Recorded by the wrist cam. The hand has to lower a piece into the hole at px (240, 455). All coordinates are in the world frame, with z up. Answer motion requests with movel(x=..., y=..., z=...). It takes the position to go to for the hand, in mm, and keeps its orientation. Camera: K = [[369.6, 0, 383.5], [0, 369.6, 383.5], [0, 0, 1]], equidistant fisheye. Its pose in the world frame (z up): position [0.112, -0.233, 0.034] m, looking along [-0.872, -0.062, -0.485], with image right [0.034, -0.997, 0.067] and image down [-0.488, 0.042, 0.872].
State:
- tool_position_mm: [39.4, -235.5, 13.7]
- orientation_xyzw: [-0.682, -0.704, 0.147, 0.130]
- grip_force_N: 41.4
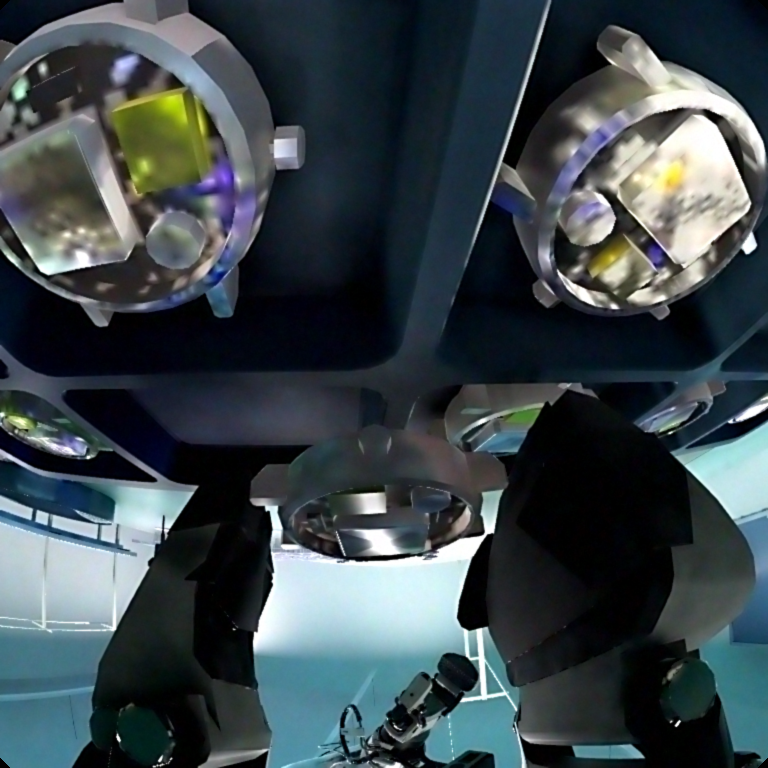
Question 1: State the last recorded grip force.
41.4 N
